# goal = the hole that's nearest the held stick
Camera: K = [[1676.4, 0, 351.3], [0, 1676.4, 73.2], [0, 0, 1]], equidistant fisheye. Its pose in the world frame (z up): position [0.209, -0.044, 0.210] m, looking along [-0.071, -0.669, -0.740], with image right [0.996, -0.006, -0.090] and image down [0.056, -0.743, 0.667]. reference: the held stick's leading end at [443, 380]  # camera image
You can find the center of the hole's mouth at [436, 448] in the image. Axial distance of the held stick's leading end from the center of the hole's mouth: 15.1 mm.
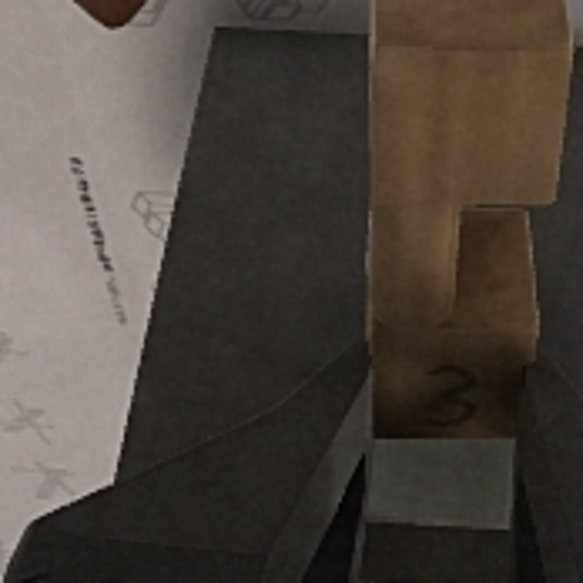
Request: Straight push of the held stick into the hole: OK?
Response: Not yet. Twist the held stick 5° clockwise, as seen from its rear end. Then push it straight in.

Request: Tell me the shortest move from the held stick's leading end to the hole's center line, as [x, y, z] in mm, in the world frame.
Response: [-0.4, 0.0, -0.4]

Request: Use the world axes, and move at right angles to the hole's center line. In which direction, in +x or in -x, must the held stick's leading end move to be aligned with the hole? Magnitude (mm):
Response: -x, 0.4 mm

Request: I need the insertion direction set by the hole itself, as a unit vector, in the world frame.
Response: [0.00, -1.00, 0.00]

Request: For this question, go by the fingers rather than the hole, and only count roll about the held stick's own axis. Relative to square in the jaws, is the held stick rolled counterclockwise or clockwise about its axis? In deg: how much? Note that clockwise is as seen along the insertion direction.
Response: counterclockwise, 6°

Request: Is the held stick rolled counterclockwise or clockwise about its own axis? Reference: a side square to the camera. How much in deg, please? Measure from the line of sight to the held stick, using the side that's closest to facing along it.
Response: counterclockwise, 5°

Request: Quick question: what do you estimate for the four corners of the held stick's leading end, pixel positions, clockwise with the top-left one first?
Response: [366, 322], [515, 321], [524, 442], [367, 443]

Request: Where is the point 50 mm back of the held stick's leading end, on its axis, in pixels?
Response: [464, 76]

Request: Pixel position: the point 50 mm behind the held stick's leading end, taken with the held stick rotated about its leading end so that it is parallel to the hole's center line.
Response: [460, 76]

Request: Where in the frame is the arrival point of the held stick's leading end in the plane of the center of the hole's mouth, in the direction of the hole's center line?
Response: [439, 451]

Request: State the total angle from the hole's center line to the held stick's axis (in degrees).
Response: 0°
